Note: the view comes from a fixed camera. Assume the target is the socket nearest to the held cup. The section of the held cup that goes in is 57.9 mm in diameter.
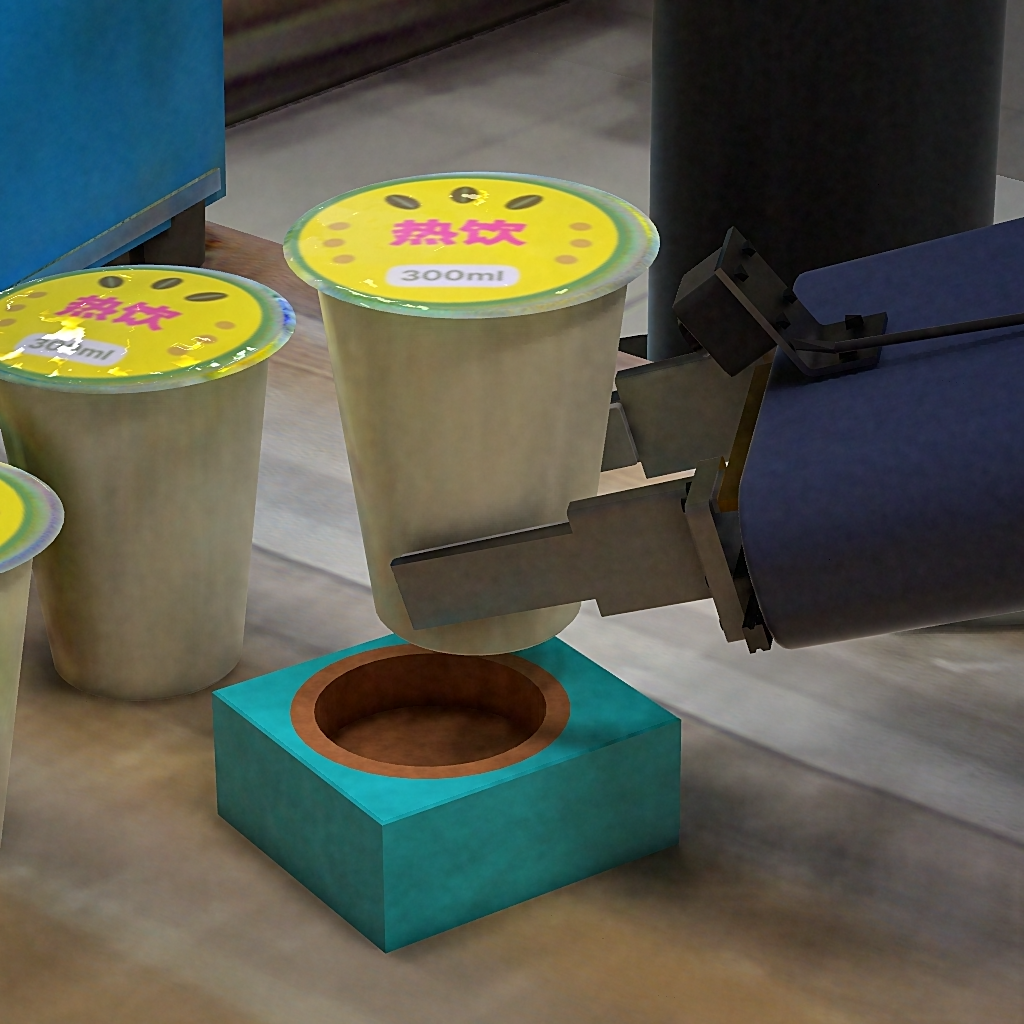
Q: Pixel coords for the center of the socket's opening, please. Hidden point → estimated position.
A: (430, 708)
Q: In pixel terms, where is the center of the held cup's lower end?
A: (478, 607)
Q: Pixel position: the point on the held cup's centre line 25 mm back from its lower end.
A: (476, 523)
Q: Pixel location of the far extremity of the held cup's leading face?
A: (476, 559)
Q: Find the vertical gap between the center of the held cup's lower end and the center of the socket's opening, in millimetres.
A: 17.5
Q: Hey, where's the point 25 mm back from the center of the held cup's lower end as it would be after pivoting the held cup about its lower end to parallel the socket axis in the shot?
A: (477, 522)
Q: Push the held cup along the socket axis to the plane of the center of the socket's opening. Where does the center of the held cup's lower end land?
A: (478, 666)
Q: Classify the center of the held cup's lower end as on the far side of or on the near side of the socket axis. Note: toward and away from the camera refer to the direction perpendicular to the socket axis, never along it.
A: Far side
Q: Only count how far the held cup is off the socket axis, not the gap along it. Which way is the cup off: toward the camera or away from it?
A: Away from the camera, 22.7 mm.
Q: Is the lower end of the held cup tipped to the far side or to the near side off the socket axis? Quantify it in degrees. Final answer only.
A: 1° to the far side
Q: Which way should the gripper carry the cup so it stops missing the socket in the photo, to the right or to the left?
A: It should carry it to the left.
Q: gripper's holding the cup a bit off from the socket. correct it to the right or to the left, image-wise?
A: to the left
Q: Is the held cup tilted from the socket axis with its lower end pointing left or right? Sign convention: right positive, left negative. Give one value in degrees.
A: 0
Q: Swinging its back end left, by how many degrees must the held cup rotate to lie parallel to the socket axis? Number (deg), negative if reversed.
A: 0
